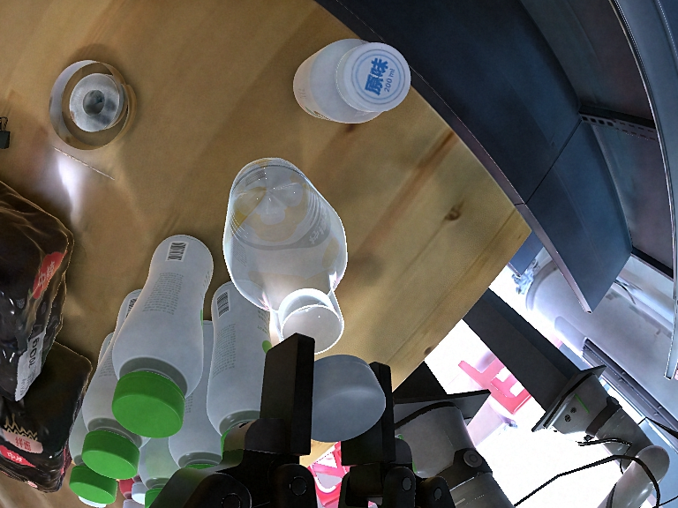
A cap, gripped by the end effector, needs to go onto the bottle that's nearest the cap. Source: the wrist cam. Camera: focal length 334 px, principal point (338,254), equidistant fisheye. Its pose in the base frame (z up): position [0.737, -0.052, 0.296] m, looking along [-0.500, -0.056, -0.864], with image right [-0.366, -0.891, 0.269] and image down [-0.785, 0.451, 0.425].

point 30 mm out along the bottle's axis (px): (332,391)
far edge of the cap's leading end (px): (340,410)
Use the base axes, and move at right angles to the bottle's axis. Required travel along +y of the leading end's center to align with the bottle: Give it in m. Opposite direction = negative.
-0.0022
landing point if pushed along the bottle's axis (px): (320,354)
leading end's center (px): (331,386)
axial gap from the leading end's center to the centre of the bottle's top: 0.0169 m
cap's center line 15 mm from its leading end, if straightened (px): (343,419)
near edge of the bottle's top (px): (302,304)
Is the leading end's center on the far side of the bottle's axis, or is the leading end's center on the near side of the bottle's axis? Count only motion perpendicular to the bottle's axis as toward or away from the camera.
far side
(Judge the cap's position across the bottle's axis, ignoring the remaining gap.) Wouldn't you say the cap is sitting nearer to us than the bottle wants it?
No
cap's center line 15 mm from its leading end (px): (344,418)
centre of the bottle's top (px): (311,330)
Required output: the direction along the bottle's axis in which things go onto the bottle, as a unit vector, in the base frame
[0.00, 0.00, -1.00]
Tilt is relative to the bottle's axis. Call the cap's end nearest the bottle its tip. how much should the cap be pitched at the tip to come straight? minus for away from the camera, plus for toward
+2°
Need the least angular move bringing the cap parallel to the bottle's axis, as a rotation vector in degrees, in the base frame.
[-2, -1, 0]
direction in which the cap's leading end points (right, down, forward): [-0.29, -0.39, 0.87]
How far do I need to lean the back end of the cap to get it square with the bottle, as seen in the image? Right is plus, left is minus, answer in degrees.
-2°
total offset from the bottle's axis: 0.0131 m
